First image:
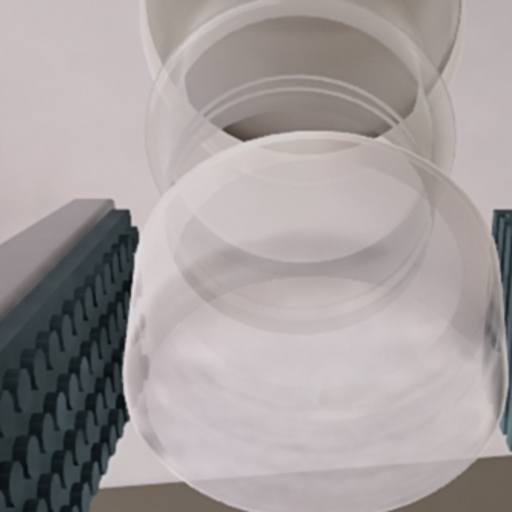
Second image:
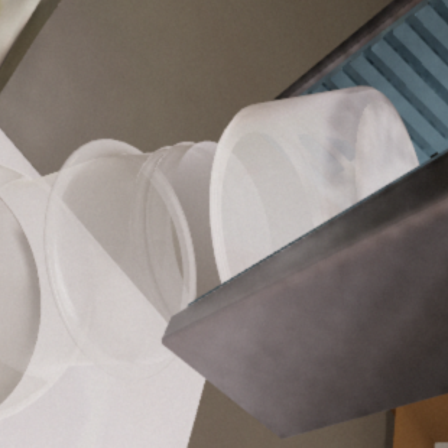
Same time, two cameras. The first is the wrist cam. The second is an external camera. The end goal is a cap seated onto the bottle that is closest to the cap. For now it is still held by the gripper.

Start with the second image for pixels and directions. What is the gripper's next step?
Shift the cap 1.0 mm toward the top of the picture and 3.6 mm nearer to the camera. Then guide it straight on.
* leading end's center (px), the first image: (317, 286)
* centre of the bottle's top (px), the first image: (299, 219)
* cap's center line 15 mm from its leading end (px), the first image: (316, 375)
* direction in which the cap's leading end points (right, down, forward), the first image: [0.00, -0.72, 0.69]
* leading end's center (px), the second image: (274, 236)
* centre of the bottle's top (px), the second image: (210, 242)
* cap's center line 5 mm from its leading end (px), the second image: (303, 232)
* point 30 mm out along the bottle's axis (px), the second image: (390, 207)
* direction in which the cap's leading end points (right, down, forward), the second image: [-0.84, 0.15, 0.52]
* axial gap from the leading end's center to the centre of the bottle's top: 9.6 mm
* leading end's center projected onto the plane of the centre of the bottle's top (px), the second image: (222, 246)
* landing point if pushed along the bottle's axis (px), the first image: (317, 239)
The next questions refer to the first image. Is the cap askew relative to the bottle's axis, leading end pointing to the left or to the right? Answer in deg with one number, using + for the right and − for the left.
1
